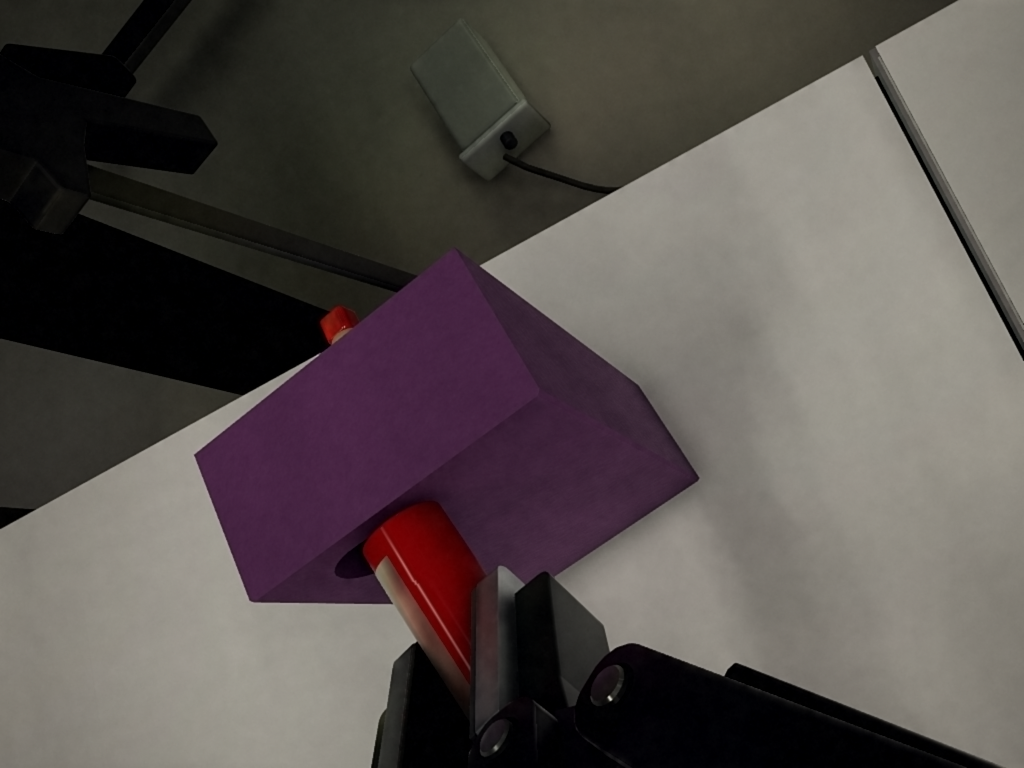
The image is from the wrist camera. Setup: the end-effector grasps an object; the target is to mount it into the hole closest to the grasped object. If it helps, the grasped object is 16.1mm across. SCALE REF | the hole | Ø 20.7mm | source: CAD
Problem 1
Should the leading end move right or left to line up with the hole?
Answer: Left

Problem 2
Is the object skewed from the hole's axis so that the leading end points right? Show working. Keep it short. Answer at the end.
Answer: Leading end at (401, 528)
20 mm back along its center line: (461, 620)
If it were straight, that would be at (448, 627)
The difference has a component of 14.3 px right
At about 5.93 px/mm, that's 14.3 / 5.93 = 2.4 mm
Its rear end leans asin(2.4 / 20) = 7° that way, so its leading end points left
So: No

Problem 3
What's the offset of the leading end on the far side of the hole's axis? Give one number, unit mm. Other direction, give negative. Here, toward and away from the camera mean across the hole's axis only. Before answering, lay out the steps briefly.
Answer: Leading end at (401, 528), hole at (386, 550)
Gap along the axis ≈ 1.3 mm
Pushed straight in, it lands at (398, 521)
Its miss has a component of 20.0 px closer to the camera
Scale that way ≈ 1.82 px/mm
Offset = 20.0 / 1.82 = 11.0 mm
So: -11.0

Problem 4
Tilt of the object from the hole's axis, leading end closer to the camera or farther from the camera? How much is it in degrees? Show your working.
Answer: If it were straight, the object would be seen about 70° from end-on
It's seen about 71° from end-on
Its rear end leans 71 - 70 = 1° farther from the camera, so its leading end points closer to the camera
So: 1 degree closer
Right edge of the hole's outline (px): (435, 525)
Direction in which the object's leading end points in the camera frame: [-0.56, -0.73, 0.38]
